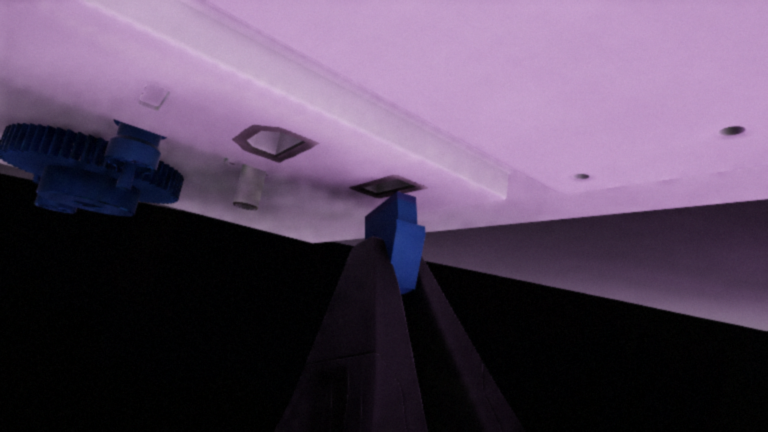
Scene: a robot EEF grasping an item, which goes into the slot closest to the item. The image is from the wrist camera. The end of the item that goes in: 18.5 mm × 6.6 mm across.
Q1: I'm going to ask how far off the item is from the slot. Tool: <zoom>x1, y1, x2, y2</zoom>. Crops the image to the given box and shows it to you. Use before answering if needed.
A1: <zoom>310, 130, 450, 270</zoom>
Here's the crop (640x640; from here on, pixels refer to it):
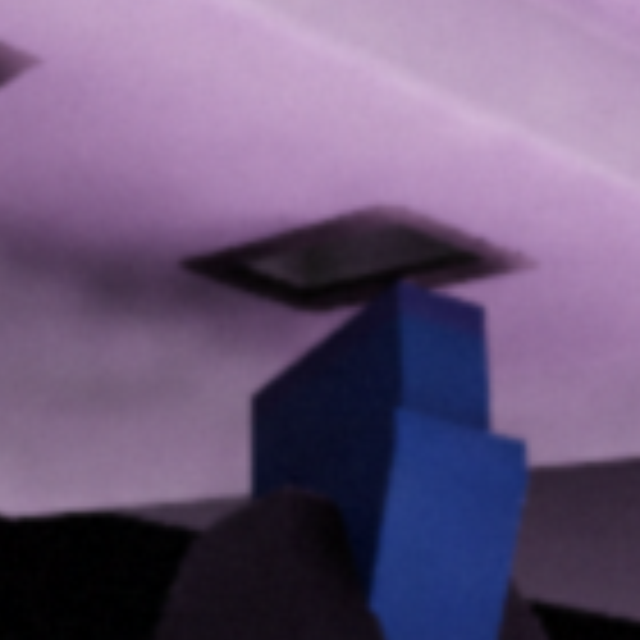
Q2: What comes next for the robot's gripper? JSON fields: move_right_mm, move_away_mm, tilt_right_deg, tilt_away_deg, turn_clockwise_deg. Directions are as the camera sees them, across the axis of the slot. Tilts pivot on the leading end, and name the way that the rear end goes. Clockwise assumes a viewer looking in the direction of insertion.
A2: {"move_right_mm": -1.8, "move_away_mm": -0.8, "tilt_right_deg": -9, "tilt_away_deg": 13, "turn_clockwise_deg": 8}
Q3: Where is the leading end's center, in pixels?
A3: [363, 352]
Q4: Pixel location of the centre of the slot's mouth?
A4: [348, 264]
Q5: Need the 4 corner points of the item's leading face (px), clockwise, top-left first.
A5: [250, 395], [398, 280], [486, 306], [332, 415]
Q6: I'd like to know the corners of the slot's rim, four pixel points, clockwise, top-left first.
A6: [217, 269], [400, 222], [489, 259], [303, 301]
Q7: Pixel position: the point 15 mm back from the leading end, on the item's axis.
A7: [368, 567]
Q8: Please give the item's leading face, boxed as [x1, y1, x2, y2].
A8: [250, 280, 486, 415]
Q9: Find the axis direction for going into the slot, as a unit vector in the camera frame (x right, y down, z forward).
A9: [0.15, -0.96, 0.24]
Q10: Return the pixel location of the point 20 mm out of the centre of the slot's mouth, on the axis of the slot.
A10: [302, 562]
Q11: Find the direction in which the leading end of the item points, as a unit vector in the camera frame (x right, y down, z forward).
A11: [-0.02, -0.90, 0.44]
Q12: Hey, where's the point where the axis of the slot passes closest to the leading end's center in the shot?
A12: [335, 345]
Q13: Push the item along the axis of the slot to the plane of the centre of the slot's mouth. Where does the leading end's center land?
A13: [375, 272]
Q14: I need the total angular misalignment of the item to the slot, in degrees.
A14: 15°
